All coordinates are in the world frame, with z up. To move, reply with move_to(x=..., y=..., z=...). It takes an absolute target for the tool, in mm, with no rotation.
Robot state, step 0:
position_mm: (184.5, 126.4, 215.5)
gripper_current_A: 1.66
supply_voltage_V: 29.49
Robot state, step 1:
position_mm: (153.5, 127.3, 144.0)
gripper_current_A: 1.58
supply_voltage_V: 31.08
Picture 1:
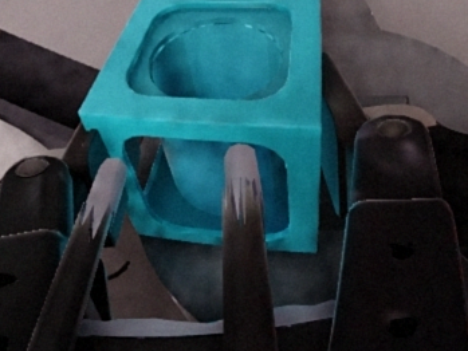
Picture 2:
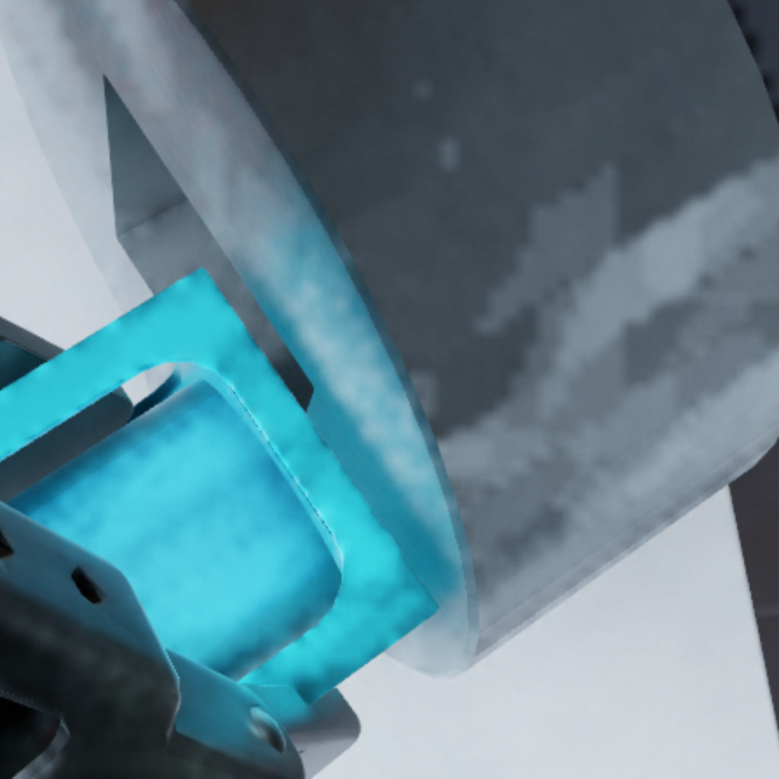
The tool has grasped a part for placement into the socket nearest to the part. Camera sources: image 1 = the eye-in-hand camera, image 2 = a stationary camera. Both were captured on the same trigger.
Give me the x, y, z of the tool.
(153.5, 127.3, 144.0)
